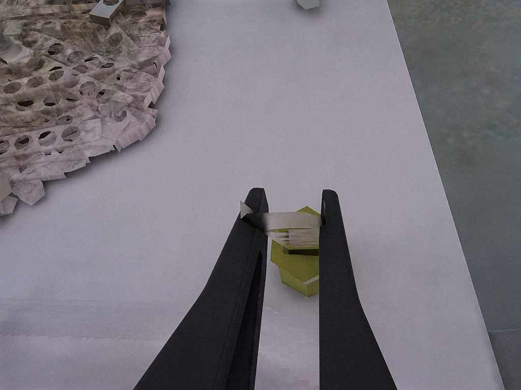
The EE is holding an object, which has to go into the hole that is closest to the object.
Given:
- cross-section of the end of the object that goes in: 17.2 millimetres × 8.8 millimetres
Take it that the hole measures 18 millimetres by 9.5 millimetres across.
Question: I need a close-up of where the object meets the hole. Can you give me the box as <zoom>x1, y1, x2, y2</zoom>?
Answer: <zoom>250, 200, 350, 300</zoom>
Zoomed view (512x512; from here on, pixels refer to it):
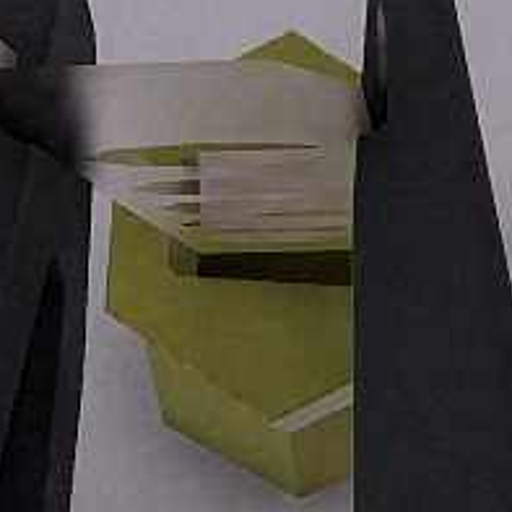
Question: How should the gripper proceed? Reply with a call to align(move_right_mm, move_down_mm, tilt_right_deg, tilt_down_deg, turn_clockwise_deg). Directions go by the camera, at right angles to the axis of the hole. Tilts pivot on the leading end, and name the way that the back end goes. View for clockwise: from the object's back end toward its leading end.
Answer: align(-2.0, 0.9, 1, -1, 5)
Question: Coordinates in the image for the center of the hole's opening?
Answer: (280, 222)
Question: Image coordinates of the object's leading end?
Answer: (301, 200)
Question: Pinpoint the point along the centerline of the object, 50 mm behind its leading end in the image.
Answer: (256, 116)
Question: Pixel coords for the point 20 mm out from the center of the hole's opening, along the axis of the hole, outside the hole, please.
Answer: (266, 194)
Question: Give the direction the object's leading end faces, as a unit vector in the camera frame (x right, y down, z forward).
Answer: [0.14, 0.18, 0.97]
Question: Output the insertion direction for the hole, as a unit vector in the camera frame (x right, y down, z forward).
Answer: [0.13, 0.19, 0.97]
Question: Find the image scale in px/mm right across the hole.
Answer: 12.4
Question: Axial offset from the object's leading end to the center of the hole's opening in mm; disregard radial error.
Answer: Hard to tell from nearly end-on: probably 0 to 13 mm. A side view would help.
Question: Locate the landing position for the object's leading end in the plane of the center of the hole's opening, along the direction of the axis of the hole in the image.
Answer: (305, 211)
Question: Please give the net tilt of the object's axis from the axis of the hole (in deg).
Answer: 0.8°
